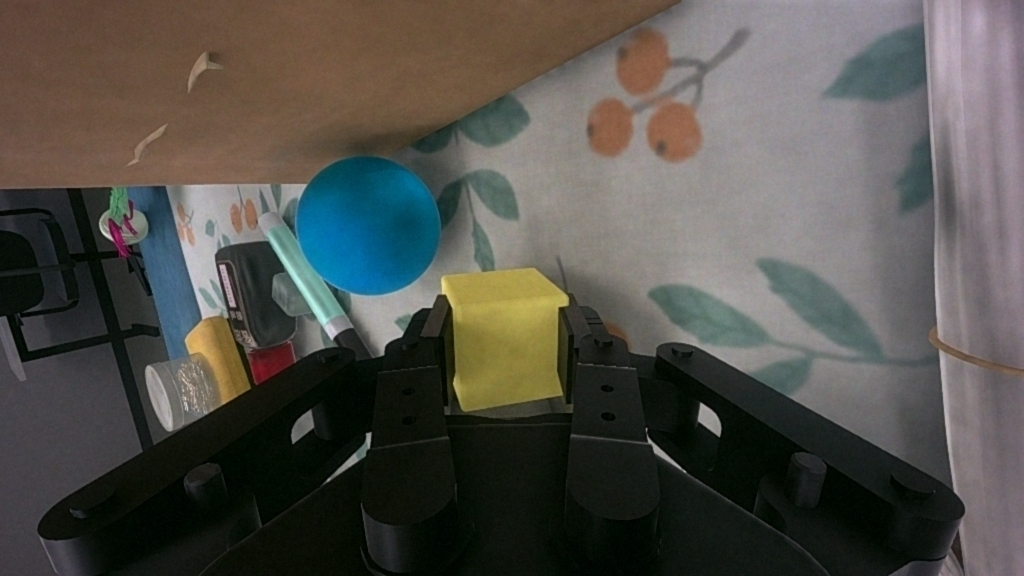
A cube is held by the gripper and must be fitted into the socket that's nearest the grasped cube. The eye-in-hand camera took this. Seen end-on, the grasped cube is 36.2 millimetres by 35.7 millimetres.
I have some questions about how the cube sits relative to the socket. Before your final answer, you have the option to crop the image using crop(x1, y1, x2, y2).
crop(380, 270, 590, 480)
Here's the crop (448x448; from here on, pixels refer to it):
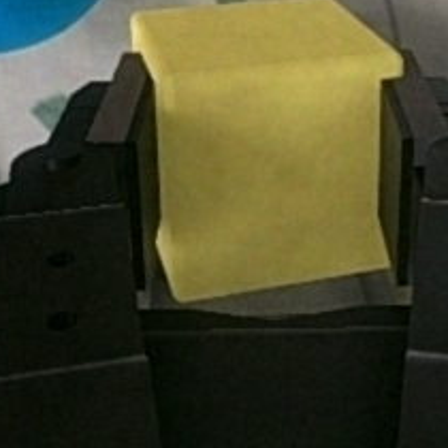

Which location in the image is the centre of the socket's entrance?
x=260, y=252

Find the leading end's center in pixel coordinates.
x=261, y=232

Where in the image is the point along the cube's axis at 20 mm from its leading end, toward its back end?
x=259, y=123

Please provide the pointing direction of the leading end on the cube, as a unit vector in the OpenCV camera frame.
[0.01, 0.95, 0.30]

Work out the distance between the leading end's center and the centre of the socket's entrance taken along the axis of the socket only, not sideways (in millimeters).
1.3 mm

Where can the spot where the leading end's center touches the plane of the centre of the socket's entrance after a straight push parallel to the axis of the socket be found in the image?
x=261, y=239

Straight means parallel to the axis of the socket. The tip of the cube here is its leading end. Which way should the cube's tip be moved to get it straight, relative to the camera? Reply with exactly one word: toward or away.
toward

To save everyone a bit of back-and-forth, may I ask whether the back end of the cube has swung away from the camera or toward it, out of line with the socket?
Toward

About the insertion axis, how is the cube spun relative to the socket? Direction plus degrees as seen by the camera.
CCW 12°

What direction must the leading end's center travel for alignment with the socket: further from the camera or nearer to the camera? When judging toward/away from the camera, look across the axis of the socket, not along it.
nearer

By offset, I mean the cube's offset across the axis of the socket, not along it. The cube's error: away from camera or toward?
Away from the camera.

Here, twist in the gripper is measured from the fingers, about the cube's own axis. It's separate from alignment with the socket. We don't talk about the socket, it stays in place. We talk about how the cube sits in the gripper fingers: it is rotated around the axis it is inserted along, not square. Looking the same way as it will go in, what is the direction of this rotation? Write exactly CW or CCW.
CCW

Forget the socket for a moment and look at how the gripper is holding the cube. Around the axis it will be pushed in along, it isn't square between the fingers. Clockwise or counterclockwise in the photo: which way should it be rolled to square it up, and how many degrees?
clockwise, 15 degrees

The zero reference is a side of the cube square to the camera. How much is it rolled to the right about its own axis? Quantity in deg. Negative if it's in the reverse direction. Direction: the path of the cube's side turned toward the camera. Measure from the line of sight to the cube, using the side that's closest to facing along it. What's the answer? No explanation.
15
